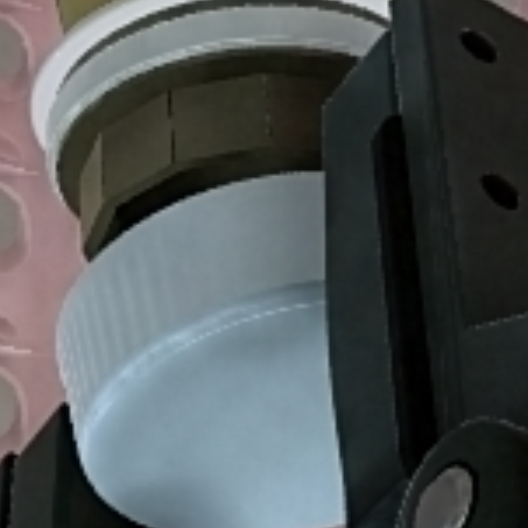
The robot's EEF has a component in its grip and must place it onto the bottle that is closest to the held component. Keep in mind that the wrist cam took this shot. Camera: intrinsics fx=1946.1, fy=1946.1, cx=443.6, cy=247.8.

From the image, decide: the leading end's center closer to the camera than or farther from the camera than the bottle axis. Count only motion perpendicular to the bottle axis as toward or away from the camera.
Closer
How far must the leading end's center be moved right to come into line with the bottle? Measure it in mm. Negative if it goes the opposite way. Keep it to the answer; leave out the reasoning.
-0.2
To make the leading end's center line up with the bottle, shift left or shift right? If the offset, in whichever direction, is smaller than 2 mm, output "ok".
ok
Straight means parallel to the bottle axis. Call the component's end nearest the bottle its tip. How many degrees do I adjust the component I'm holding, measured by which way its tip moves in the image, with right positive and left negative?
6°
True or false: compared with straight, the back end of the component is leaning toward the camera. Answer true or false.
true
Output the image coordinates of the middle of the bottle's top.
[262, 245]
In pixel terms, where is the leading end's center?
[271, 314]
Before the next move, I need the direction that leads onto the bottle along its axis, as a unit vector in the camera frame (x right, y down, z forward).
[-0.13, -0.86, 0.48]
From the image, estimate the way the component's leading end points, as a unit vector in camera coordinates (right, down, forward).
[-0.25, -0.76, 0.60]
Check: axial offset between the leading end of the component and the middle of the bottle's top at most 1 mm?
No
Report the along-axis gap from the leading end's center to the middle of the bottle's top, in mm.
8.8
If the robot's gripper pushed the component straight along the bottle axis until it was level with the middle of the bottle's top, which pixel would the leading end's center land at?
[263, 230]
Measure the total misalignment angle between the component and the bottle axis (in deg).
11
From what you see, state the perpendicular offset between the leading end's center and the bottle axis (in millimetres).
2.7
